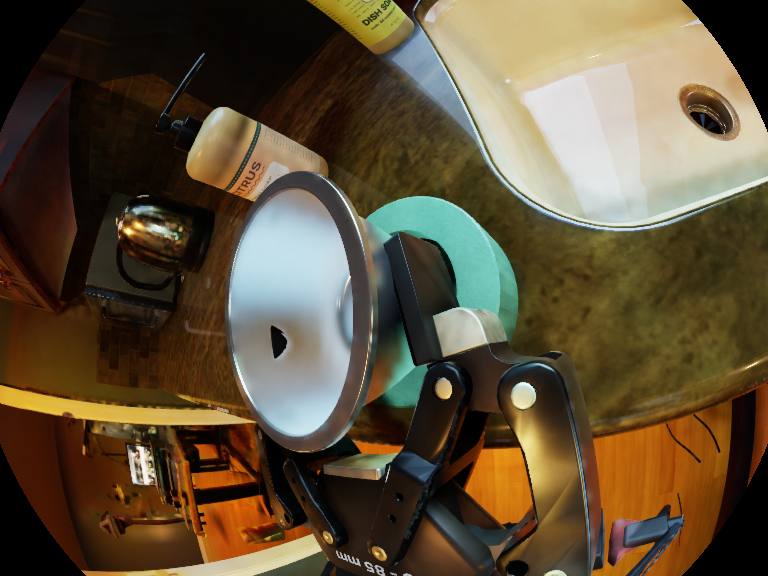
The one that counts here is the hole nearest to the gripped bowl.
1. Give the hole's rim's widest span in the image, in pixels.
140
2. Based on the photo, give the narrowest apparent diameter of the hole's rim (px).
109
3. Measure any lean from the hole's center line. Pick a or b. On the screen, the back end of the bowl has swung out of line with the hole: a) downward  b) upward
a
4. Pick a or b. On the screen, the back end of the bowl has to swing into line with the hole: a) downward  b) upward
b
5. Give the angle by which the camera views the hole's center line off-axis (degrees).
39
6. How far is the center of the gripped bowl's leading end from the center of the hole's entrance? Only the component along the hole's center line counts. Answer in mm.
5.9 mm
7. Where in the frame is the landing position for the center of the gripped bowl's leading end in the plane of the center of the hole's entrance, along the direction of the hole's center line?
(391, 312)
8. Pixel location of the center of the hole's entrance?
(392, 297)
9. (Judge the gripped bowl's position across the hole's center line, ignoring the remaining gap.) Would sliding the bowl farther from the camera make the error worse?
No
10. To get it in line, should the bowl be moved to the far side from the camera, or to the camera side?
To the far side from the camera, 1.4 mm.
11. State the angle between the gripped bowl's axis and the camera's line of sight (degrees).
40
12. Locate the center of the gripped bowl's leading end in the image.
(383, 310)
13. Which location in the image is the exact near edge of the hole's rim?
(454, 309)
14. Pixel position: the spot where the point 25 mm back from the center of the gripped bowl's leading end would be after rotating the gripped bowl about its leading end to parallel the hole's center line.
(342, 302)
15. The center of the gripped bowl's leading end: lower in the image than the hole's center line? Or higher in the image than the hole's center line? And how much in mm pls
7.3 mm lower
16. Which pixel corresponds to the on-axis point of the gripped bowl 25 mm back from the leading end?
(342, 311)
